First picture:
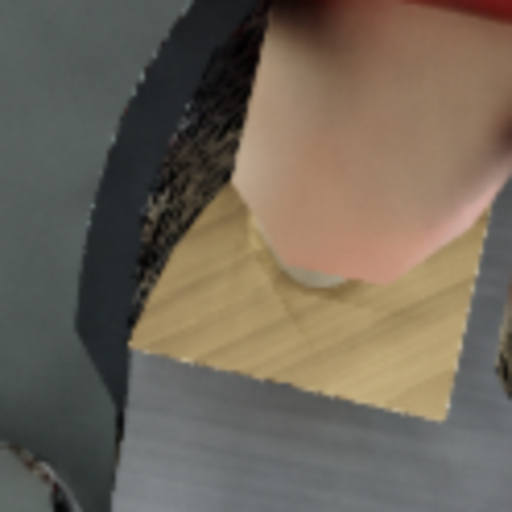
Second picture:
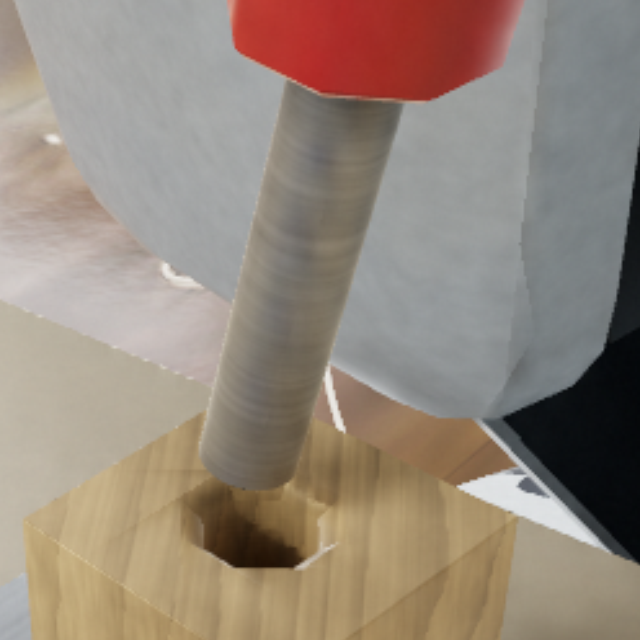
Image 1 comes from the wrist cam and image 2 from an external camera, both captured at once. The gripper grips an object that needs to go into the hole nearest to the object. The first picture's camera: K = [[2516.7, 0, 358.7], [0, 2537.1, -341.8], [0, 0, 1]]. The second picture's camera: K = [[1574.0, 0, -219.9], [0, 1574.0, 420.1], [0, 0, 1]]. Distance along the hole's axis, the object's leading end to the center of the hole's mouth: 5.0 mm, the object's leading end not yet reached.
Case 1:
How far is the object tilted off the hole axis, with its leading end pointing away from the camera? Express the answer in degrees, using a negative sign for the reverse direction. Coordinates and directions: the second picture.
3.6
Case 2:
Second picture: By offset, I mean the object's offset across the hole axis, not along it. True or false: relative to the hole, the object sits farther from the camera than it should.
True
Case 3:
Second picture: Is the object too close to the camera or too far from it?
Too far
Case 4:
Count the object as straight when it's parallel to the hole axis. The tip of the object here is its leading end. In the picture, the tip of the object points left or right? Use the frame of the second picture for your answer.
left
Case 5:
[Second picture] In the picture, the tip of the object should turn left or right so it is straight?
right
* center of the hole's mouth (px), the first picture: [321, 215]
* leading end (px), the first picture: [320, 238]
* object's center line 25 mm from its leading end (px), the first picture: [342, 189]
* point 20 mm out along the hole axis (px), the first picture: [344, 221]
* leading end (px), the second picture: [246, 462]
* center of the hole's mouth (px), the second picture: [261, 516]
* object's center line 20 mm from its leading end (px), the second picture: [296, 275]
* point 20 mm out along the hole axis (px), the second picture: [267, 325]
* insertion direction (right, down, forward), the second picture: [0.15, 0.81, 0.56]
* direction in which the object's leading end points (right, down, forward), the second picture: [0.00, 0.76, 0.65]
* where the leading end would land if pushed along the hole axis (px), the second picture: [245, 506]
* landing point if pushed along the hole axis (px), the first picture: [315, 237]
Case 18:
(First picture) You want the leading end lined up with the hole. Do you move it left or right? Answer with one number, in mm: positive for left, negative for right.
-0.6
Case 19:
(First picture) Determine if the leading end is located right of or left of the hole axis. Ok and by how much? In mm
0.6 mm left
